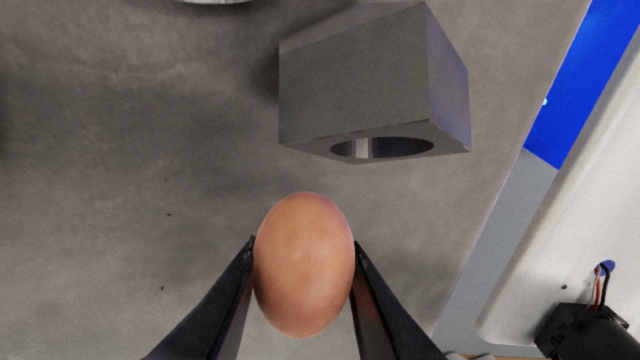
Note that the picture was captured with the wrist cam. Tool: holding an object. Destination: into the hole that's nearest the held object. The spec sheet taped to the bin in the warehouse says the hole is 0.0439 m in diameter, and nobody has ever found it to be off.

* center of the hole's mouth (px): (380, 149)
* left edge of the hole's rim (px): (329, 150)
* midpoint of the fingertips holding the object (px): (302, 247)
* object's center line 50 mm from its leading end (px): (300, 310)
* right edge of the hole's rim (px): (432, 148)
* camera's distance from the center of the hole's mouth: 14.8 cm
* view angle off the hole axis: 78 degrees
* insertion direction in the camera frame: [0.00, -0.99, 0.12]
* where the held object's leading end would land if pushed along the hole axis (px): (309, 147)
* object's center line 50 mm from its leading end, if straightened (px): (309, 318)
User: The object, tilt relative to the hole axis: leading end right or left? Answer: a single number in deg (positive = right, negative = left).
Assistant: 5
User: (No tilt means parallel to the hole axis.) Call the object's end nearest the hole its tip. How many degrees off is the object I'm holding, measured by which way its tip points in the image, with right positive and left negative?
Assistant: 5°
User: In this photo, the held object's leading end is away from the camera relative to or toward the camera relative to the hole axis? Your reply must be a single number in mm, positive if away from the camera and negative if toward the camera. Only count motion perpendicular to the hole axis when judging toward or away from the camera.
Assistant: -6
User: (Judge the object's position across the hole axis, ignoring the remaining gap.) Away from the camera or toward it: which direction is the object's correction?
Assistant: Away from the camera.
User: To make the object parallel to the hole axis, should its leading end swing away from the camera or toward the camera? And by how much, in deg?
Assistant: away, 10 degrees
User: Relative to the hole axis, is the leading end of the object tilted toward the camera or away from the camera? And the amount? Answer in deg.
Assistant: toward, 10 degrees
